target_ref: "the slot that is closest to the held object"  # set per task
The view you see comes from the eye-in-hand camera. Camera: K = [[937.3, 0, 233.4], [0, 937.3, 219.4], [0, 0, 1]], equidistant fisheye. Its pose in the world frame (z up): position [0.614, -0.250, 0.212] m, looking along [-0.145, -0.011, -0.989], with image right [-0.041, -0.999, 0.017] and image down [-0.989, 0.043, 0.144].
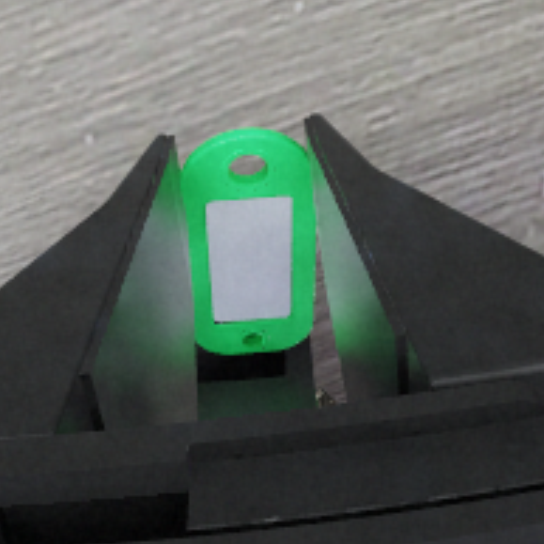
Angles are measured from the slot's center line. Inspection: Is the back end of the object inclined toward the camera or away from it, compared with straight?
The back end is inclined 2° away from the camera.
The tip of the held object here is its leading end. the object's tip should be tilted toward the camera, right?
no
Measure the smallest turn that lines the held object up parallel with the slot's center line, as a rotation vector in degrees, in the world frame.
[0, -2, 0]
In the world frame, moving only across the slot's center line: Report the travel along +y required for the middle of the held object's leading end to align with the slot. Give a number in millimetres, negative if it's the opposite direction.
6.8
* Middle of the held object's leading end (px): x=253, y=349
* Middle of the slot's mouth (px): x=217, y=366
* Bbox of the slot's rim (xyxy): [147, 349, 287, 382]
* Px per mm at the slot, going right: 5.3
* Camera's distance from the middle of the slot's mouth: 17.9 cm
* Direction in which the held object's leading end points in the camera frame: [0.03, 0.75, 0.66]
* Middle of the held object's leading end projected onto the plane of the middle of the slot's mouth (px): x=253, y=366
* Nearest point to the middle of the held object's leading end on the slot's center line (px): x=216, y=349
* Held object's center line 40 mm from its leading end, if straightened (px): x=250, y=186
